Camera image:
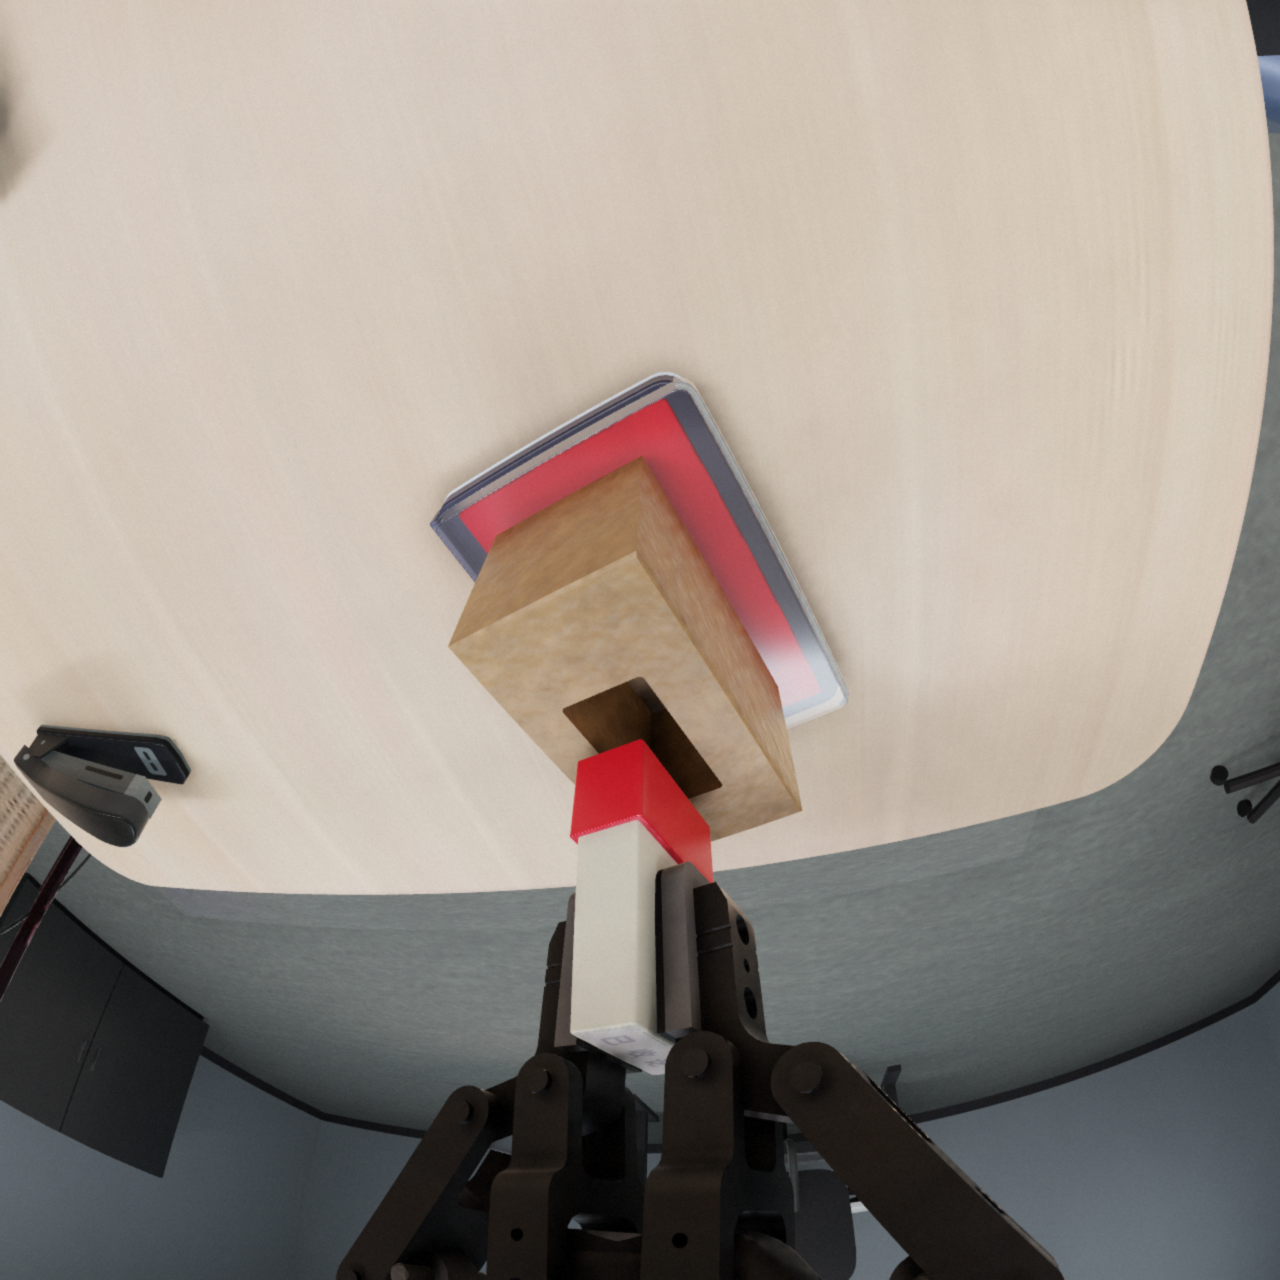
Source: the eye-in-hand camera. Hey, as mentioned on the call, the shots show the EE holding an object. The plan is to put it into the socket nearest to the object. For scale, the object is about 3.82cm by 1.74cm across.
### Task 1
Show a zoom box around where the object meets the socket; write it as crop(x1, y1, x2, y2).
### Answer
crop(300, 520, 970, 1190)
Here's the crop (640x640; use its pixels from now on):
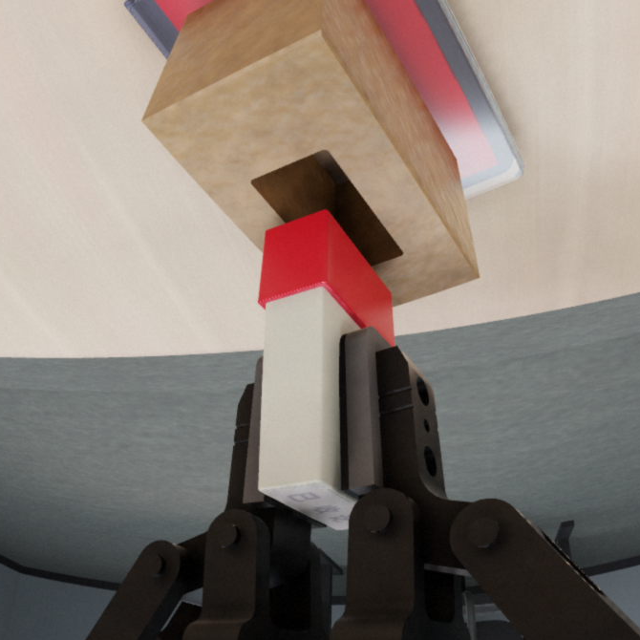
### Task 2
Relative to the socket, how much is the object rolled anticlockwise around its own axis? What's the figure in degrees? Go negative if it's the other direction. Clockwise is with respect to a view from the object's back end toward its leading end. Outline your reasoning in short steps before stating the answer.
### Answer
Across its leading end, its midline runs from (302, 273) to (362, 254)
Matched to the socket, that would run from (302, 274) to (361, 253)
So it's rolled about 2° clockwise
Answer: -2
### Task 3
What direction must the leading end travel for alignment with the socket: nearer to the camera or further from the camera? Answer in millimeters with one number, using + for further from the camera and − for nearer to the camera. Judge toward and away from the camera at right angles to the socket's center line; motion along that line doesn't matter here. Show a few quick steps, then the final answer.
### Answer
Leading end at (331, 264), socket at (331, 220)
Gap along the axis ≈ 5.8 mm
Pushed straight in, it lands at (332, 247)
Its miss has a component of 27.2 px further from the camera
Scale that way ≈ 2.61 px/mm
Offset = 27.2 / 2.61 = 10.4 mm
Answer: -10.4
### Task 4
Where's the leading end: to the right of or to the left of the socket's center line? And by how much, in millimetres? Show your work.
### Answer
Leading end at (331, 264), socket at (331, 220)
Gap along the axis ≈ 5.8 mm
Pushed straight in, it lands at (332, 247)
Its miss has a component of 1.6 px to the right
Scale that way ≈ 3.88 px/mm
Offset = 1.6 / 3.88 = 0.4 mm
Answer: right, 0.4 mm
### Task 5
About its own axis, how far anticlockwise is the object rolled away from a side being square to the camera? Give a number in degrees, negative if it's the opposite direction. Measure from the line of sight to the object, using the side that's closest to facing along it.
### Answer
28
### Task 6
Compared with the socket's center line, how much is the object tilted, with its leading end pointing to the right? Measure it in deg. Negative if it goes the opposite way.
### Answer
-1
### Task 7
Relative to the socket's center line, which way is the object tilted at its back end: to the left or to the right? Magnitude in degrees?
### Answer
right, 1 degree
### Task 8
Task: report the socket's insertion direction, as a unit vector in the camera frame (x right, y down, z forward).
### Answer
[0.02, -0.59, 0.80]
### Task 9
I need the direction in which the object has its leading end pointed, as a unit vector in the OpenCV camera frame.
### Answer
[0.01, -0.60, 0.80]
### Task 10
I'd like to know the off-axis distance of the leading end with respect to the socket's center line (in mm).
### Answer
10.4 mm
